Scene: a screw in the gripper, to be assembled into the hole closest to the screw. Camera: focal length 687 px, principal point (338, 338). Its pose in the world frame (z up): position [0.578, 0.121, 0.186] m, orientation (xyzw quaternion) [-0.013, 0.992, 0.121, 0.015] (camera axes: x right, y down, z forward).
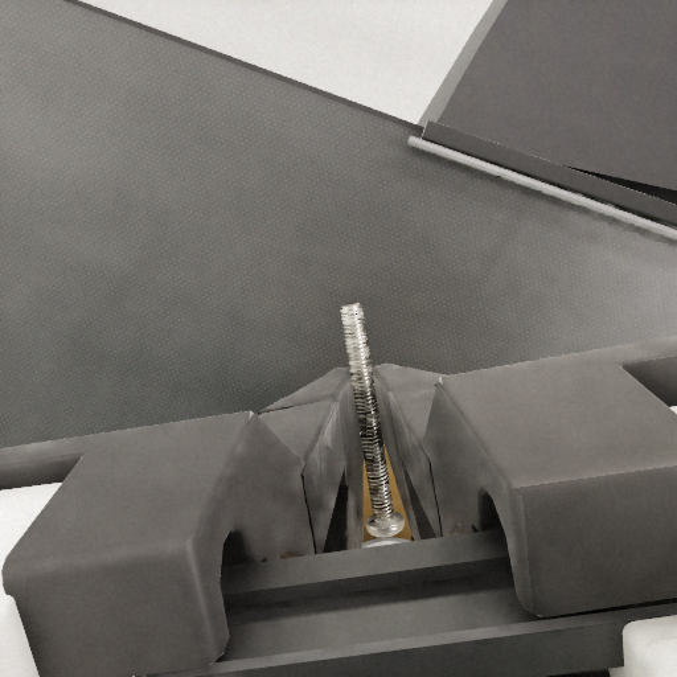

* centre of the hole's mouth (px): (387, 558)
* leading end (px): (386, 532)
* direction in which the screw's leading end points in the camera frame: [0.16, 0.98, 0.15]
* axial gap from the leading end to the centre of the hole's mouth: 1.8 mm
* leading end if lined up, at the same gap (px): (386, 549)
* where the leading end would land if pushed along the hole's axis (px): (387, 541)
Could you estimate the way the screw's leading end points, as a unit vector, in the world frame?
[-0.18, 0.98, 0.08]
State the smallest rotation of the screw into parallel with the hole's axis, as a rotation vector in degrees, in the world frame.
[-5, 0, -4]
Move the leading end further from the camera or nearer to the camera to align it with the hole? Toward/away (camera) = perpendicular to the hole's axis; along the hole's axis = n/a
nearer
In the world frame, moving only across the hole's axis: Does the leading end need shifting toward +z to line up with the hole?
yes
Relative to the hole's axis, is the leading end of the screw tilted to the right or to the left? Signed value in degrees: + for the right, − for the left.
4
